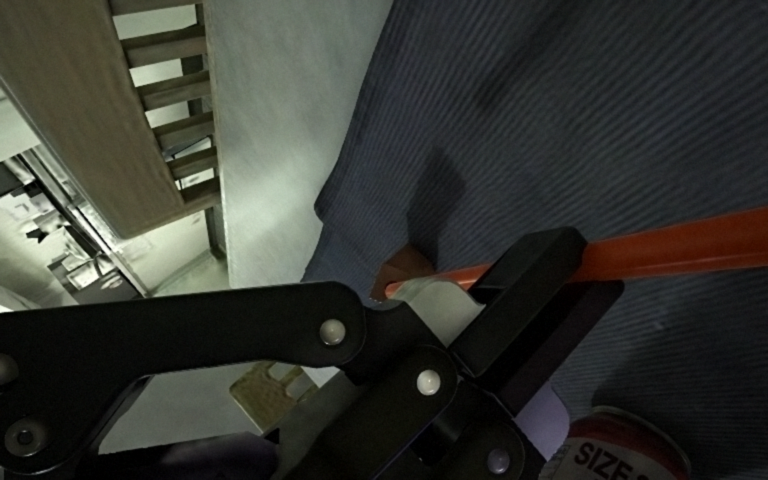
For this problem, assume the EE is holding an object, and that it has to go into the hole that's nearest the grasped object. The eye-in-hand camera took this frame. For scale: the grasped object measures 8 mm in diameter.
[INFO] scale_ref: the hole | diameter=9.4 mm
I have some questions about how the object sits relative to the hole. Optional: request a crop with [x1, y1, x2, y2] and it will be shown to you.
[340, 230, 440, 330]
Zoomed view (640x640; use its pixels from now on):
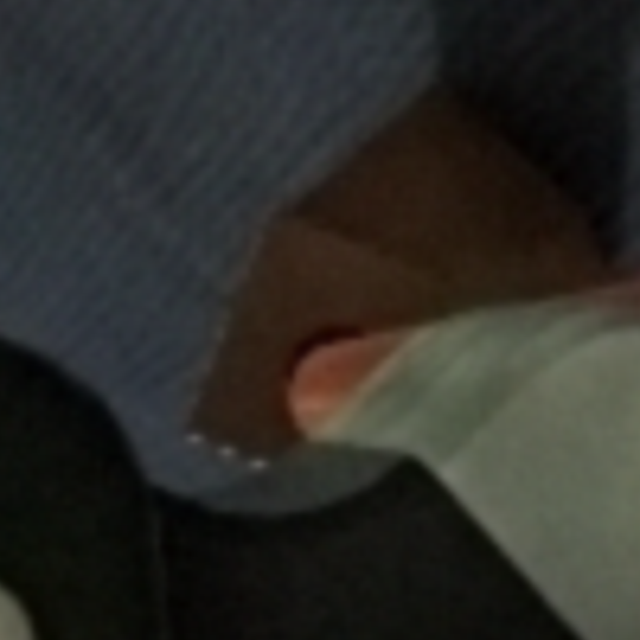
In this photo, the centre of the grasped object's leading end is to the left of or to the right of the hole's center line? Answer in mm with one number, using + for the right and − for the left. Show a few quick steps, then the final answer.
Leading end at [338, 396], hole at [337, 381]
Gap along the axis ≈ 30.2 mm
Pushed straight in, it lands at [337, 383]
Its miss has a component of 0.1 px to the left
Scale that way ≈ 11.43 px/mm
Offset = 0.1 / 11.43 = 0.0 mm
Final answer: 0.0
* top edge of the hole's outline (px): [337, 326]
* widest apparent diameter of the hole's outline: 108 px
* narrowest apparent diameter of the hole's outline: 107 px
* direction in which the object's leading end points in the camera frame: [-0.30, 0.16, 0.94]
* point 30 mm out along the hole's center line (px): [338, 393]
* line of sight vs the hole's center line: 2°
